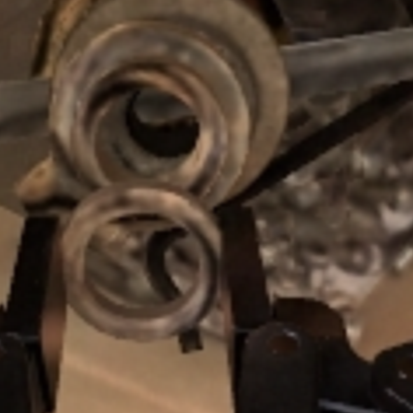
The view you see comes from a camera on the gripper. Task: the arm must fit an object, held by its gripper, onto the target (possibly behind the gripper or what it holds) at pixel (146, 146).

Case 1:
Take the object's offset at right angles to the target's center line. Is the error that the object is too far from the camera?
Yes

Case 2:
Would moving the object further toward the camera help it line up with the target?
Yes
